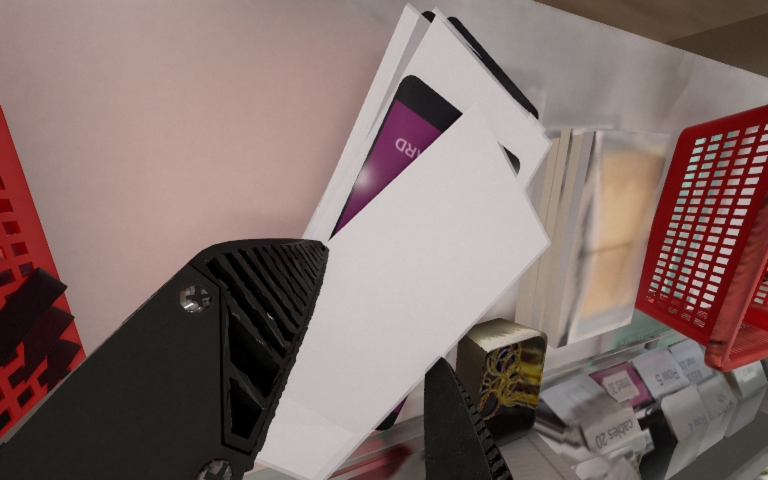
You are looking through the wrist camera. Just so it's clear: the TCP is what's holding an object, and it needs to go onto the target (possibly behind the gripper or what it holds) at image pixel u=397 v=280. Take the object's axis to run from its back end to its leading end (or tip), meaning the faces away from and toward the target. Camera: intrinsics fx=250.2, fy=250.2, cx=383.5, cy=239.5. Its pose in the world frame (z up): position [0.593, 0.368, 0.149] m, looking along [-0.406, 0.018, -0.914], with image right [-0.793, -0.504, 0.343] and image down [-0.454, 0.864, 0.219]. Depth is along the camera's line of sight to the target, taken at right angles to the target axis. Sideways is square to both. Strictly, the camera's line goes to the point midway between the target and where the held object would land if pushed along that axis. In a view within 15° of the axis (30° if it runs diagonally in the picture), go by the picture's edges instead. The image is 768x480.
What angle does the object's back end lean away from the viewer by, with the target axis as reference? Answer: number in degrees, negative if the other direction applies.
+1

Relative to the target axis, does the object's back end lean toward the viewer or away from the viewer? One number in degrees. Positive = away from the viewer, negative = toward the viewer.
+1

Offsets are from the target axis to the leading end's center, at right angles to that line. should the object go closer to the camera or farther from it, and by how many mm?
closer to the camera, 7.1 mm

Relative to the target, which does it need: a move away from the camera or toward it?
toward

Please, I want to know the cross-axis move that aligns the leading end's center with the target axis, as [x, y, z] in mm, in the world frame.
[3.0, -13.1, 0.0]

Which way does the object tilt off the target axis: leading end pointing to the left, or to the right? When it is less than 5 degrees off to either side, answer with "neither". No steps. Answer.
neither

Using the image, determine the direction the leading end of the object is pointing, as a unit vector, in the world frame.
[0.01, -0.02, -1.00]

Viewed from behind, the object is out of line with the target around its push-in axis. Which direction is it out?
Clockwise

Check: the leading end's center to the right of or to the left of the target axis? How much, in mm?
11.4 mm left

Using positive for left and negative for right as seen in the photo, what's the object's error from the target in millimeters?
+11.4 mm

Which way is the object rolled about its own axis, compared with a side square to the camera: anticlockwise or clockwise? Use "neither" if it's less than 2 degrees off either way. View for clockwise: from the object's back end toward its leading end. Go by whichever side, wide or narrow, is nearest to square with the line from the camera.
anticlockwise

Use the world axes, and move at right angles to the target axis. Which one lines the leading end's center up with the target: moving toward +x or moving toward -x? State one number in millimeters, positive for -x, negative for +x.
-3.0
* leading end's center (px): (390, 309)
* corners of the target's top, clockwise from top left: (406, 67), (524, 162), (390, 432), (245, 421)
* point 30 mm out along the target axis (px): (430, 310)
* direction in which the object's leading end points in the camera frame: [-0.34, -0.24, 0.91]
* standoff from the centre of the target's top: 3.1 mm
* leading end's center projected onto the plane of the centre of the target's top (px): (388, 306)
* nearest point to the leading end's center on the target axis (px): (400, 282)
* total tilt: 1 degree
